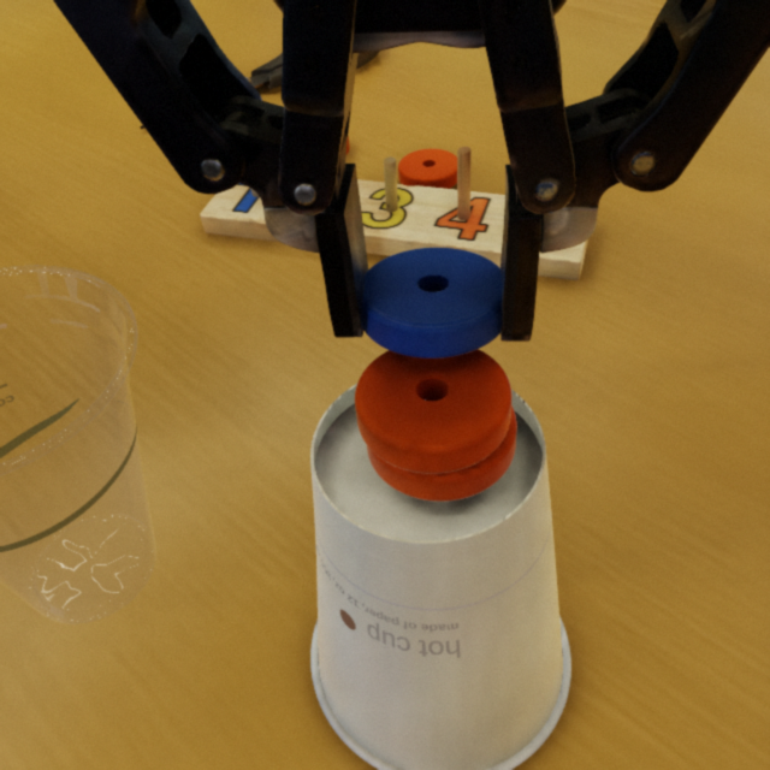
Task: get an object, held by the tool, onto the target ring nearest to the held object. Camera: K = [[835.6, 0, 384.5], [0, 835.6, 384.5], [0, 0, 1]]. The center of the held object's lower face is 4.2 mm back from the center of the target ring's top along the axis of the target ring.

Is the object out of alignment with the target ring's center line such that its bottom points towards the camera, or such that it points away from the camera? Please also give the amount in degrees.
Towards, 6 degrees
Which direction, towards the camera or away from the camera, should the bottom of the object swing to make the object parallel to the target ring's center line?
Away
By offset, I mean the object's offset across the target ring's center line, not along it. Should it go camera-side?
Yes.
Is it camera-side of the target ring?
No.
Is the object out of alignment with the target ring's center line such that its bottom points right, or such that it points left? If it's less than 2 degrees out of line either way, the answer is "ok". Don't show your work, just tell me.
ok
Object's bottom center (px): (434, 316)
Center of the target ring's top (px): (432, 388)
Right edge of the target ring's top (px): (511, 385)
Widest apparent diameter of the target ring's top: 156 px
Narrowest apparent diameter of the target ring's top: 111 px
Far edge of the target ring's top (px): (430, 336)
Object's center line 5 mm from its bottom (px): (433, 299)
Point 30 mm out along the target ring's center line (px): (427, 289)
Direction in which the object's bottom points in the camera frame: [0.06, 0.78, 0.63]
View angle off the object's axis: 56 degrees
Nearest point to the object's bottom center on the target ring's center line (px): (431, 376)
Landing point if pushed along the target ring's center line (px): (434, 328)
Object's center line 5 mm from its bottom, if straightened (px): (433, 301)
